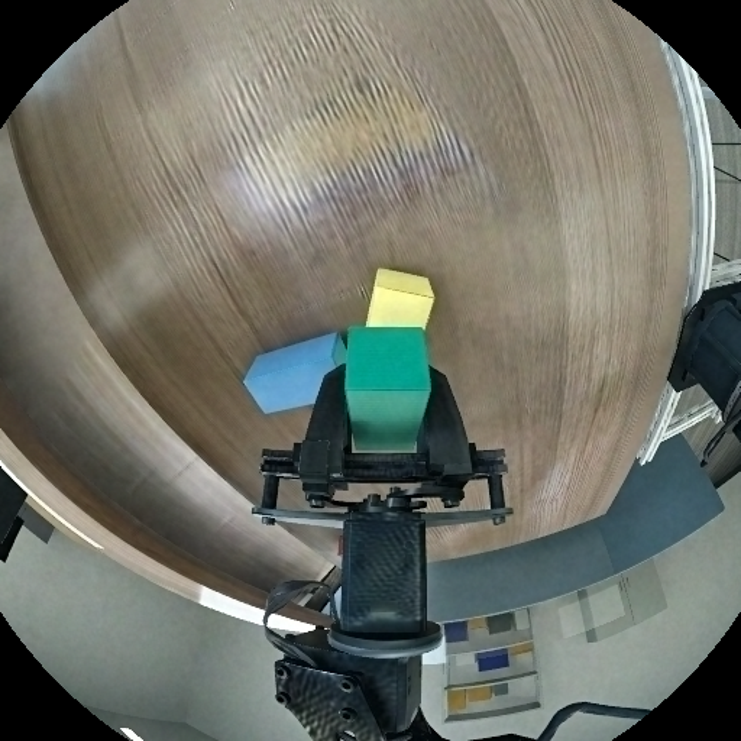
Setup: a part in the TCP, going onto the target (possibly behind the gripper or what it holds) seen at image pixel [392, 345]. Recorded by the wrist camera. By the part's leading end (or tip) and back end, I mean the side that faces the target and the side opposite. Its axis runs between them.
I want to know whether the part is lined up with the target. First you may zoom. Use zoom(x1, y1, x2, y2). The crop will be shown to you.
zoom(290, 250, 500, 460)
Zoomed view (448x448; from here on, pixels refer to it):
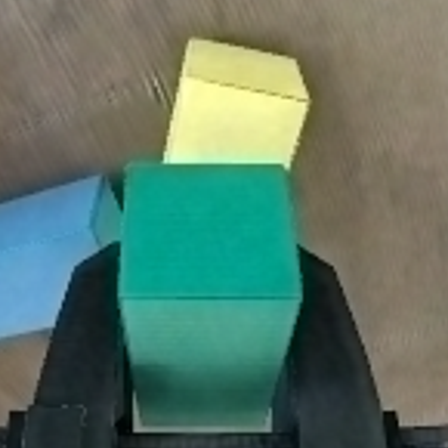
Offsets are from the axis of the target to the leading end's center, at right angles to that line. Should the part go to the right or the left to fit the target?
It should go to the right.
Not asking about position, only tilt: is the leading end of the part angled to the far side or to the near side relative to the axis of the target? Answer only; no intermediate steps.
near side
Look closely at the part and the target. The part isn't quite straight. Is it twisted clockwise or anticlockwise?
anticlockwise
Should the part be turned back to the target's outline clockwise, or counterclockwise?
clockwise
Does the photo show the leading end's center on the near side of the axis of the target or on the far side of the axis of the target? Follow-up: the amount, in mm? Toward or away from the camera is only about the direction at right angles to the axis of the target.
1.9 mm to the far side
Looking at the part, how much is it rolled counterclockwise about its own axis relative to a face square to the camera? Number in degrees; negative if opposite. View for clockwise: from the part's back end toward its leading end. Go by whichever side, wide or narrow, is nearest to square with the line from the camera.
-1.4
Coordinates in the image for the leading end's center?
(204, 255)
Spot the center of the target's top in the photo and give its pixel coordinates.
(219, 204)
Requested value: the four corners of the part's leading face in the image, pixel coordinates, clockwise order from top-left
(125, 160), (287, 161), (258, 322), (144, 322)
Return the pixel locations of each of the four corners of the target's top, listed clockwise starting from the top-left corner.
(183, 73), (313, 100), (246, 308), (139, 291)
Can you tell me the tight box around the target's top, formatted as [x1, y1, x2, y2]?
[139, 73, 313, 308]
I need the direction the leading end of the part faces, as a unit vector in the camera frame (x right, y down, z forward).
[0.02, -0.82, 0.57]
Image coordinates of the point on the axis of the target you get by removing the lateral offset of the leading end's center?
(221, 248)
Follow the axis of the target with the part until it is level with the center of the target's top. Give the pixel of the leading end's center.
(203, 211)
